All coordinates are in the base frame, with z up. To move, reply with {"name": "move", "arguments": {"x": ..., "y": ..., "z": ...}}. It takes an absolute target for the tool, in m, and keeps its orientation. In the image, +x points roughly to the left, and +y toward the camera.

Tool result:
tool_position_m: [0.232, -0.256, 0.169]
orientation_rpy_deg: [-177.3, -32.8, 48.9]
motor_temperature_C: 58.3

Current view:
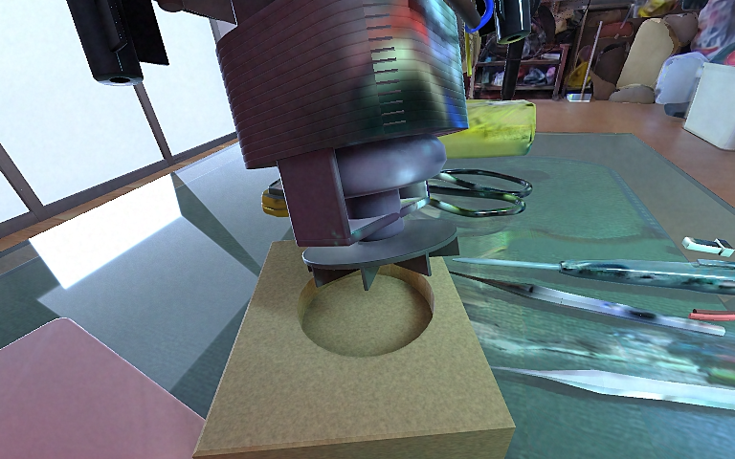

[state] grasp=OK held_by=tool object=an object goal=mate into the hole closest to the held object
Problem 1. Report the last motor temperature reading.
58.3 C
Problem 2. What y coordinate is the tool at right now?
-0.256 m
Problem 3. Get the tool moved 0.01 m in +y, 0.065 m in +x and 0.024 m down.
{"name": "move", "arguments": {"x": 0.297, "y": -0.246, "z": 0.145}}
